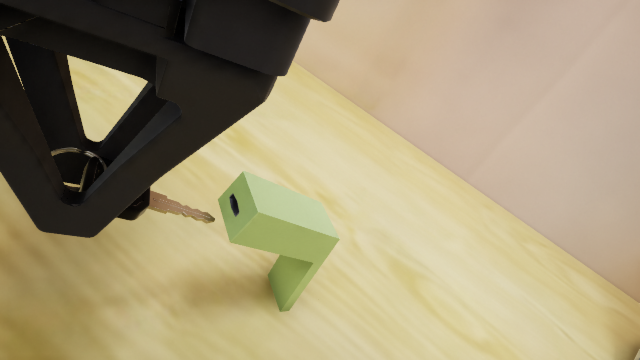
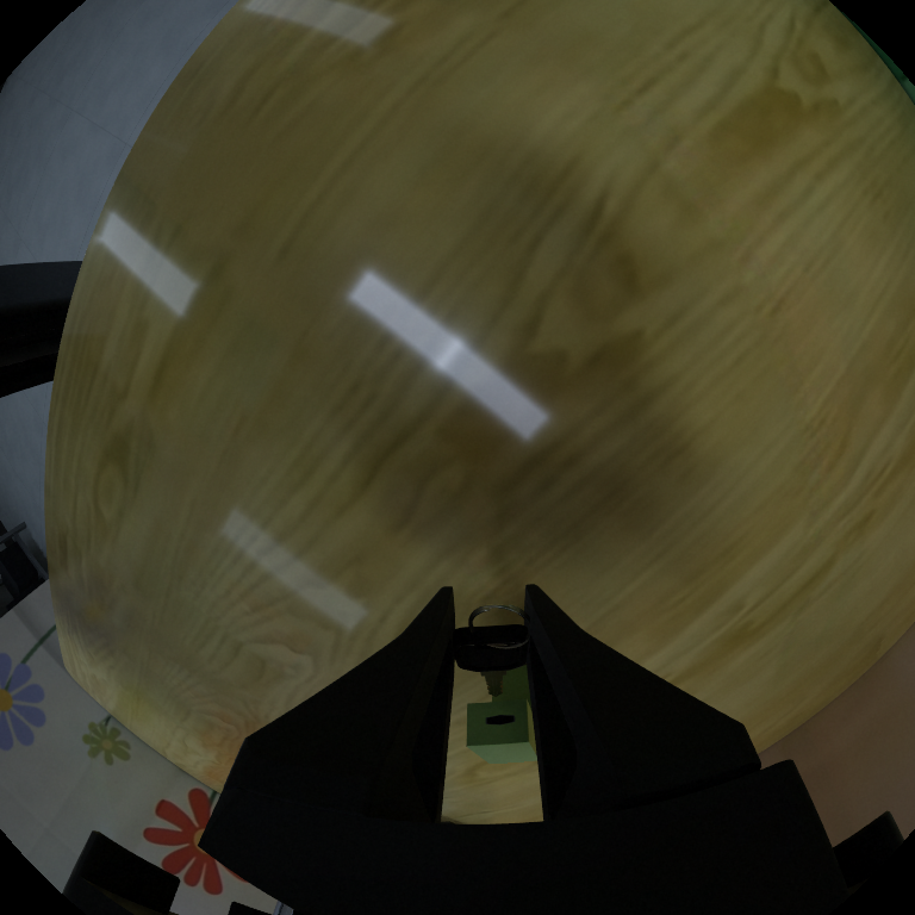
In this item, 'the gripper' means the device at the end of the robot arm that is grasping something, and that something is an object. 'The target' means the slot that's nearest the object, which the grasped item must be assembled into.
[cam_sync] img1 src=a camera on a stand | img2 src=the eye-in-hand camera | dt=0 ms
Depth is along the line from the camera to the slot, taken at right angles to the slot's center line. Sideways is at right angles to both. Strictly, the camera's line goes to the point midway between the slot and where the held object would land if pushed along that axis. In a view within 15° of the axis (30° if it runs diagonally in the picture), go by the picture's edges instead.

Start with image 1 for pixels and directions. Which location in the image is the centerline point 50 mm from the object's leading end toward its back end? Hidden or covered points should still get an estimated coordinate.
(60, 170)

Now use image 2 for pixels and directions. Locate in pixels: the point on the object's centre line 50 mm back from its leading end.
(488, 620)

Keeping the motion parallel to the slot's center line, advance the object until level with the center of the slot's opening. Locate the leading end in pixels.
(497, 697)

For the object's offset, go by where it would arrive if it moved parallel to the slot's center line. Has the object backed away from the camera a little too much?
Yes

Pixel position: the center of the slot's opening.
(500, 719)

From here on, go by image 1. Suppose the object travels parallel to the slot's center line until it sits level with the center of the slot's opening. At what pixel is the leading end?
(220, 222)

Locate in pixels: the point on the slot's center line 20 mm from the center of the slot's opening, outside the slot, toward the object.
(185, 188)

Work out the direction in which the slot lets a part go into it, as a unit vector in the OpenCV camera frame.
[0.65, 0.31, 0.70]

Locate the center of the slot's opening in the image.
(234, 204)

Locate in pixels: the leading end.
(214, 220)

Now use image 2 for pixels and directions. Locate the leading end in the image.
(495, 694)
